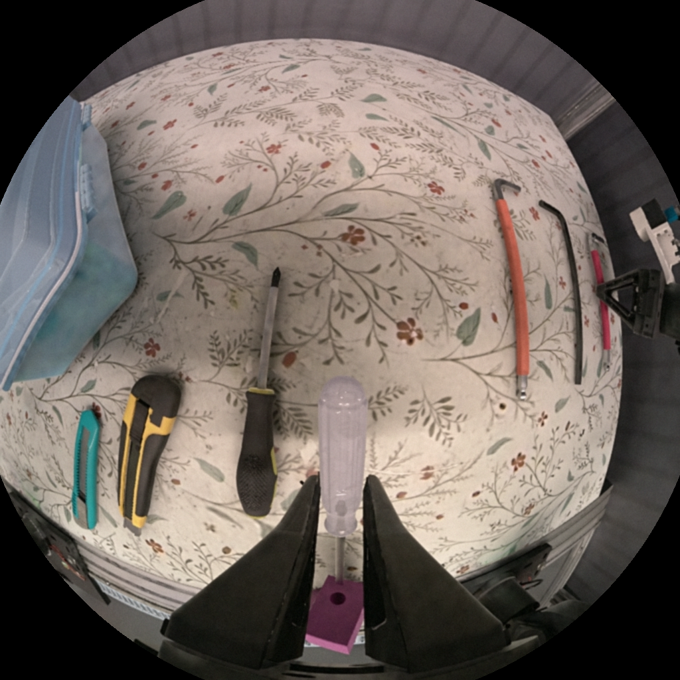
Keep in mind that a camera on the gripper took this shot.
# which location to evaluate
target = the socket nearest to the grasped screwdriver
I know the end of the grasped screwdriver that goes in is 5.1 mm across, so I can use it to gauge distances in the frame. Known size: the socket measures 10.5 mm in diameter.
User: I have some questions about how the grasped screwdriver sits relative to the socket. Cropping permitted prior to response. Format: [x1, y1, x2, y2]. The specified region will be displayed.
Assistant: [290, 530, 390, 630]
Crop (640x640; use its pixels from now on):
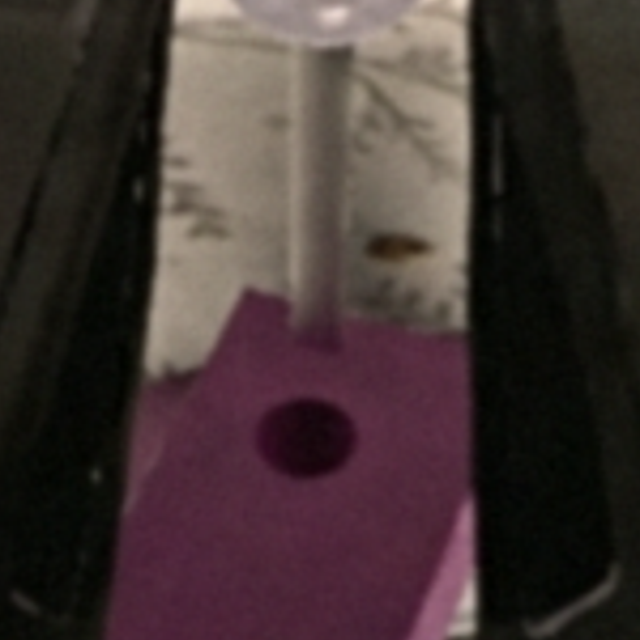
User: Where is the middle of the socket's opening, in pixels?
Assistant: [305, 438]
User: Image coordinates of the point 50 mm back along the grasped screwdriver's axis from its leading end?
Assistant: [321, 120]
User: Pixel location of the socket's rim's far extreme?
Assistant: [298, 397]
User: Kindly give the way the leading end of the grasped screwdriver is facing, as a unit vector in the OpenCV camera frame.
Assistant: [-0.01, 0.98, 0.19]
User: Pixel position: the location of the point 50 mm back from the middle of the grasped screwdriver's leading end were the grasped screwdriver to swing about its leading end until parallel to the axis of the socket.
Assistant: [284, 130]
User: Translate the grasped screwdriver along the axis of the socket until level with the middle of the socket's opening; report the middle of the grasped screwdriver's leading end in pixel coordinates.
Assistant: [322, 382]
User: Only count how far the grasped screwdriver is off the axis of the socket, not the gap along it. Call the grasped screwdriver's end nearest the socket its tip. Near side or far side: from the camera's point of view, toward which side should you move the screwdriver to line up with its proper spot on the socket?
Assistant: Near side
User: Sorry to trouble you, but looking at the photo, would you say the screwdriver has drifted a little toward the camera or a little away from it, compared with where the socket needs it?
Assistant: away
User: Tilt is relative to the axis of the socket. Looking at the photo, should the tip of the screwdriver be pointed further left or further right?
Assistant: It should be pointed further right.
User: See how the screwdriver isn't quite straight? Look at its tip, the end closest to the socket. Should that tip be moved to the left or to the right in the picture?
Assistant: Right
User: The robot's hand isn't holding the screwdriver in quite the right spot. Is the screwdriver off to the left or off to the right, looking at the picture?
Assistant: It's off to the right.
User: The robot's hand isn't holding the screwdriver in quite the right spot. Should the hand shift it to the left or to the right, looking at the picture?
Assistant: It should shift it to the left.
